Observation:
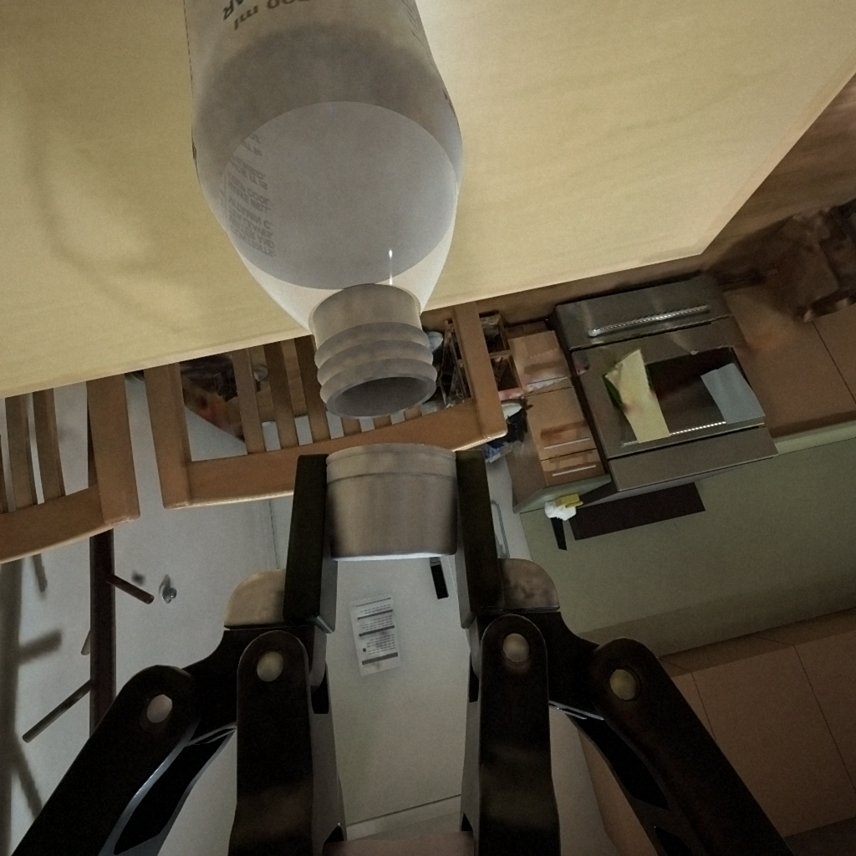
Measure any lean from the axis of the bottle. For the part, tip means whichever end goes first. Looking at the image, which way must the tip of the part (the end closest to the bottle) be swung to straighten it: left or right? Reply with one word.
left
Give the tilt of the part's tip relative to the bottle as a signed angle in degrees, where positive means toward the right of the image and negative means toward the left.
+10°
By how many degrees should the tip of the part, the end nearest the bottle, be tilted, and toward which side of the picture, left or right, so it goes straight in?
10° to the left
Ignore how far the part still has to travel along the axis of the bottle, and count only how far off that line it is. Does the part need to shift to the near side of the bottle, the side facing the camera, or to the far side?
near
